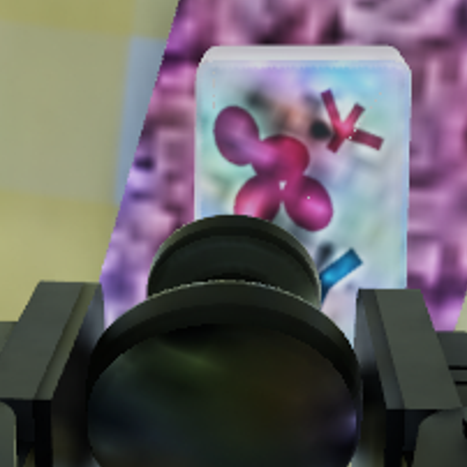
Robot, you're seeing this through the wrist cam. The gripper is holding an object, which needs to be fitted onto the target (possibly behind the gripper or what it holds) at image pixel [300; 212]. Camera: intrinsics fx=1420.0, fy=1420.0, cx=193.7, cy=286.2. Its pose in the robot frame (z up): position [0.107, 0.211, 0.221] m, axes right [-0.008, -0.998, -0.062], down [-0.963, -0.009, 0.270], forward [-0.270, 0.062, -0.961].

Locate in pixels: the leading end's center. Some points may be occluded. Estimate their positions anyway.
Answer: [234, 284]
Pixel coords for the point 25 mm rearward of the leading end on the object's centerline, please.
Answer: [227, 417]
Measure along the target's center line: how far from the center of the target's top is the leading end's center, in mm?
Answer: Hard to tell when looking along the axis: probably 18 to 39 mm. A look from the side would help.
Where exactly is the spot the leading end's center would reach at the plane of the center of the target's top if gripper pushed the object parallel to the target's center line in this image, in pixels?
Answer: [242, 225]
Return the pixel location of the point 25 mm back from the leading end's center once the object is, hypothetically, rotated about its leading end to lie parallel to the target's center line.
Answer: [226, 348]
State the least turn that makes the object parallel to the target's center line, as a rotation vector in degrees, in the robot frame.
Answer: [0, 19, 0]
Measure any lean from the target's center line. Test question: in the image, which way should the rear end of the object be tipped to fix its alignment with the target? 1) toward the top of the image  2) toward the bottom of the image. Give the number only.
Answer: 1
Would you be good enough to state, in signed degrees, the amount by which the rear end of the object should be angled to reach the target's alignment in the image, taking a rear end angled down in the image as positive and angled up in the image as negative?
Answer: -19°
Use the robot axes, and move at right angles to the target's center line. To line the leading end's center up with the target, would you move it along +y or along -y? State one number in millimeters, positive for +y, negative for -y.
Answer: -8
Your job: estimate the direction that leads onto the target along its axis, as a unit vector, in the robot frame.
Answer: [0.00, 0.00, -1.00]
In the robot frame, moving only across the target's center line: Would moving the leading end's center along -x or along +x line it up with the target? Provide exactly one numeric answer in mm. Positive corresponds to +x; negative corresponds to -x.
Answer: +2
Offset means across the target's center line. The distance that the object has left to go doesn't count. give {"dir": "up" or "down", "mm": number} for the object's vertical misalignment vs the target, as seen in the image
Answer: {"dir": "down", "mm": 2}
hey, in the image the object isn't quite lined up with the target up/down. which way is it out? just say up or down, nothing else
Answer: down
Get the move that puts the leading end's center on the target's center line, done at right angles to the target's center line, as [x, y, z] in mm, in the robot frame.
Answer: [2.0, -8.3, 0.0]
